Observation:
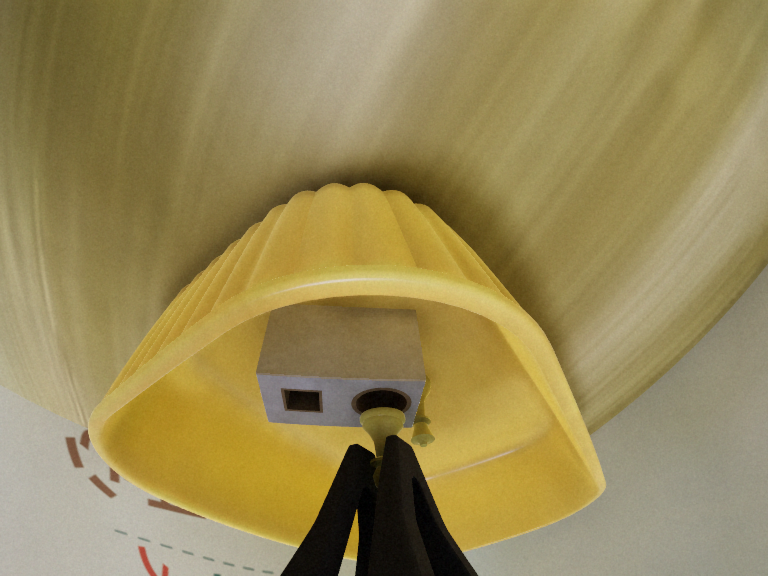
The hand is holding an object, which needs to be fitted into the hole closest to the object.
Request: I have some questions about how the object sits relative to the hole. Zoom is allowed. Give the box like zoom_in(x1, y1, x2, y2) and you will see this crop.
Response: zoom_in(340, 380, 440, 480)
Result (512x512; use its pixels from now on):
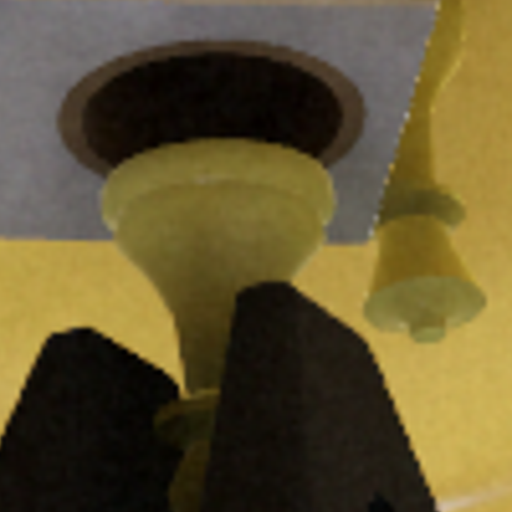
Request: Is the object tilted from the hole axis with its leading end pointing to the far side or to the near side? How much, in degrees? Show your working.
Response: If it were straight, the object would be seen about 58° from end-on
It's seen about 64° from end-on
Its back end leans 64 - 58 = 6° to the far side, so its leading end points to the near side
Answer: near side, 6°
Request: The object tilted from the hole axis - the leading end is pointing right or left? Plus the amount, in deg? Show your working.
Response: Leading end at (217, 188)
10 mm back along its center line: (223, 312)
If it were straight, that would be at (222, 306)
The difference has a component of 0.2 px right
At about 14.25 px/mm, that's 0.2 / 14.25 = 0.0 mm
Its back end leans asin(0.0 / 10) = 0° that way
Answer: 0°
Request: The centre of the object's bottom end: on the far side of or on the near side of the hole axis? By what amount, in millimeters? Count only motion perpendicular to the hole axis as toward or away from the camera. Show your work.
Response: Leading end at (217, 188), hole at (212, 123)
Gap along the axis ≈ 2.9 mm
Pushed straight in, it lands at (215, 155)
Its miss has a component of 32.0 px to the far side
Scale that way ≈ 7.36 px/mm
Offset = 32.0 / 7.36 = 4.3 mm
Answer: far side, 4.3 mm
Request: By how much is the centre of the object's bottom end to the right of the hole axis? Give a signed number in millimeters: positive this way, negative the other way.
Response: 0.1
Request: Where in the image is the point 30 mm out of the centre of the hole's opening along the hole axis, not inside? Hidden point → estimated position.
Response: (230, 504)
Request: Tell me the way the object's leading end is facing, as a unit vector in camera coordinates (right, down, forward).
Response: [-0.05, -0.70, 0.72]
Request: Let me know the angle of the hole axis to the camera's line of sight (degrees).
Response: 56°
